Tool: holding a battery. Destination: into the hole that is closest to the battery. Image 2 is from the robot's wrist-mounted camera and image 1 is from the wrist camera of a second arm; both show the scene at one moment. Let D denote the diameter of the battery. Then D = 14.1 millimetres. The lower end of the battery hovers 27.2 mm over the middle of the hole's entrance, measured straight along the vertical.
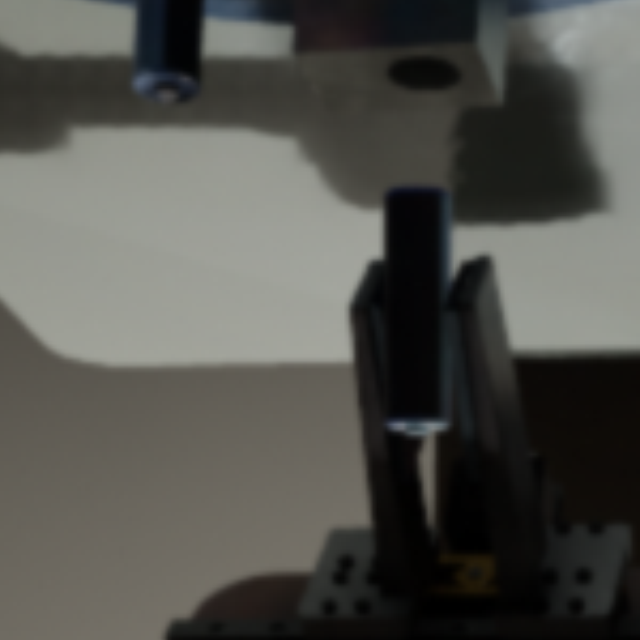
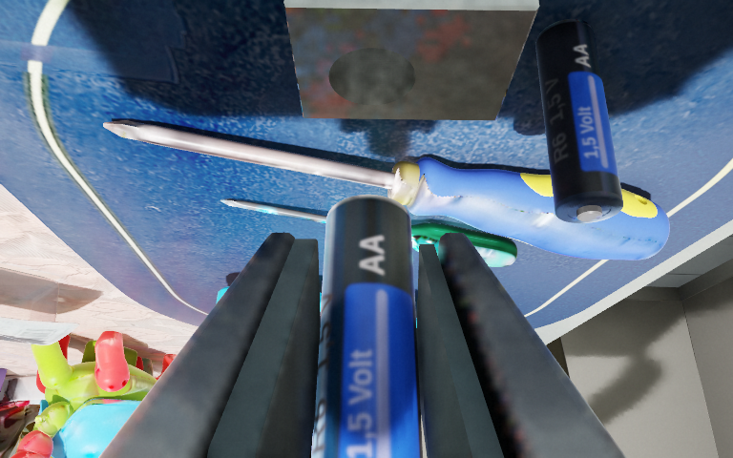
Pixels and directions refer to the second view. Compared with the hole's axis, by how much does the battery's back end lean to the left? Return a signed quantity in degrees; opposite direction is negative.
0
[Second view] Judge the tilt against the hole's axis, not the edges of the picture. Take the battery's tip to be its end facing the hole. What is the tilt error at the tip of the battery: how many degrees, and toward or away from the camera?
12° away from the camera
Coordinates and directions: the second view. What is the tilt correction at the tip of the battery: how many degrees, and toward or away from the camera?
12° toward the camera
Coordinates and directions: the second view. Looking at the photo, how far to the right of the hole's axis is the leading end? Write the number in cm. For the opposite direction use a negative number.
-0.04
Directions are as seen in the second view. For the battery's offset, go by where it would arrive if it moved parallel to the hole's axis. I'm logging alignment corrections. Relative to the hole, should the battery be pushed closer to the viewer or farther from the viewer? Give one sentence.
It should be pushed closer to the viewer.
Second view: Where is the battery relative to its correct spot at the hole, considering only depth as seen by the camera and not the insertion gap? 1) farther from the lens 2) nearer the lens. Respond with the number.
1
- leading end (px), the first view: (417, 191)
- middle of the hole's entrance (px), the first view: (424, 74)
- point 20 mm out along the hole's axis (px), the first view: (420, 164)
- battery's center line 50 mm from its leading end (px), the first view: (417, 431)
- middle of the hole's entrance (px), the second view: (372, 78)
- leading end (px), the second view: (368, 218)
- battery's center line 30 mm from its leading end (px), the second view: (367, 396)
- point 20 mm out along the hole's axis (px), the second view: (371, 173)
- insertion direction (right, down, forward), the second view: [0.01, -0.91, 0.41]
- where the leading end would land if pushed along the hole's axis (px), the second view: (370, 87)
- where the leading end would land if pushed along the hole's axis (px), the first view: (423, 68)
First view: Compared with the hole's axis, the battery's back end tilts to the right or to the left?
right
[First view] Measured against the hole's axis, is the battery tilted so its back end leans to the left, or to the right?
right
